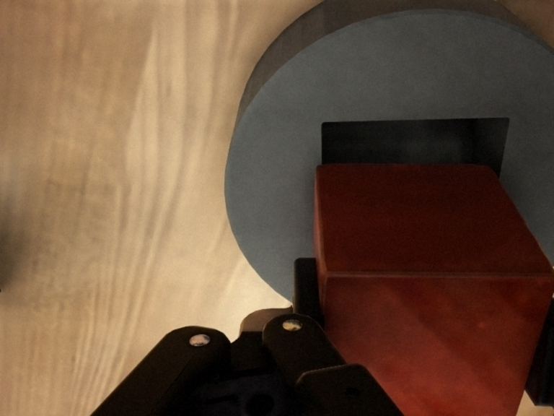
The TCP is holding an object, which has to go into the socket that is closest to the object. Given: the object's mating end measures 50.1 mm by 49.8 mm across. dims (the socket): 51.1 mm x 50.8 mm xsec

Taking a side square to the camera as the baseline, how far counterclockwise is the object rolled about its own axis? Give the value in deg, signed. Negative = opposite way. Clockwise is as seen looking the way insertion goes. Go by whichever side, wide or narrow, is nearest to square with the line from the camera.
-16
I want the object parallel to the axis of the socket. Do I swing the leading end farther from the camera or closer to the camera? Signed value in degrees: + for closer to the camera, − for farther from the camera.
1
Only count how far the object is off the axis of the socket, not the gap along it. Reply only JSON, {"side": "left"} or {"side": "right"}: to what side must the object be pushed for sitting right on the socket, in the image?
{"side": "right"}
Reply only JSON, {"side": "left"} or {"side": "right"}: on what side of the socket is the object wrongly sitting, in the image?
{"side": "left"}
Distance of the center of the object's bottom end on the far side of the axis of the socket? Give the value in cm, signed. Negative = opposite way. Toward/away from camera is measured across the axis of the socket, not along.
1.11
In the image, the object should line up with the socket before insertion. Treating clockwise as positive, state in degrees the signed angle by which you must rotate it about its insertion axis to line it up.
-2°
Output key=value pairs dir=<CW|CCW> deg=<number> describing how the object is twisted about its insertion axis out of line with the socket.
dir=CW deg=2
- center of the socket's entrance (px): (408, 199)
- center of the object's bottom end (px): (394, 234)
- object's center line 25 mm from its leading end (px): (407, 287)
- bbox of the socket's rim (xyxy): [321, 116, 511, 267]
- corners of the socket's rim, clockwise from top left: (321, 122), (511, 116), (483, 265), (322, 267)
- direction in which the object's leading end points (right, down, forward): [0.03, -0.53, 0.85]
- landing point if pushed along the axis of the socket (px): (394, 233)
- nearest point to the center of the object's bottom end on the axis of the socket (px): (408, 200)
